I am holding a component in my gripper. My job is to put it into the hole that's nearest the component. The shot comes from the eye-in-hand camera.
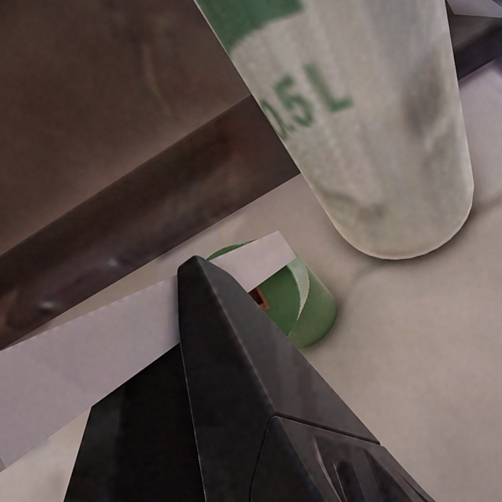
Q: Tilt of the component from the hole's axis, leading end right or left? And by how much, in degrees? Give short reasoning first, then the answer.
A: Leading end at [273, 253]
50 mm back along its center line: [201, 295]
If it were straight, that would be at [236, 271]
The difference has a component of 36.3 px left
At about 5.26 px/mm, that's 36.3 / 5.26 = 6.9 mm
Its tail end leans asin(6.9 / 50) = 8° that way, so its leading end points right
Answer: right, 8°

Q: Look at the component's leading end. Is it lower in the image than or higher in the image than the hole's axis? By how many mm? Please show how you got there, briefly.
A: Leading end at [273, 253], hole at [243, 300]
Gap along the axis ≈ 9.1 mm
Pushed straight in, it lands at [277, 251]
Its miss has a component of 50.1 px up in the image
Scale that way ≈ 3.28 px/mm
Offset = 50.1 / 3.28 = 15.3 mm
Answer: higher, 15.3 mm

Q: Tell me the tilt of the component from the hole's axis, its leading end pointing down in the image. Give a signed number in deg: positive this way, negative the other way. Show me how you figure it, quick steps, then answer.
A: Leading end at [273, 253]
50 mm back along its center line: [201, 295]
If it were straight, that would be at [236, 271]
The difference has a component of 24.8 px down in the image
At about 5.4 px/mm, that's 24.8 / 5.4 = 4.6 mm
Its tail end leans asin(4.6 / 50) = 5° that way, so its leading end points up in the image
Answer: -5

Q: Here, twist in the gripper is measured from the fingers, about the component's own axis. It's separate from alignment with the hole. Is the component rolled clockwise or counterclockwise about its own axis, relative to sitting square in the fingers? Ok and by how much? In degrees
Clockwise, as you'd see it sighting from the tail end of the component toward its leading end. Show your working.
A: Across its leading end, its midline runs from [265, 239] to [282, 266]
Square in the fingers, that would run from [264, 239] to [282, 266]
So it's rolled about 0°
Answer: 0°

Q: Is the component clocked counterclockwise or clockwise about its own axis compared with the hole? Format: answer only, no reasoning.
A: counterclockwise

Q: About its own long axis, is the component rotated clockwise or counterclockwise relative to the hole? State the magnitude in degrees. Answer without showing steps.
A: counterclockwise, 6°

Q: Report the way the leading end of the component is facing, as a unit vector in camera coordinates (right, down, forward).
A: [0.33, -0.11, 0.94]

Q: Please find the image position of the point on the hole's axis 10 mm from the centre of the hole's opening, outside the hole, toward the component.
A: [236, 306]

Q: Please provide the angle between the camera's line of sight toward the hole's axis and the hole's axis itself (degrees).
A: 15°

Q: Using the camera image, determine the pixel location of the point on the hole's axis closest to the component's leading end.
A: [237, 305]
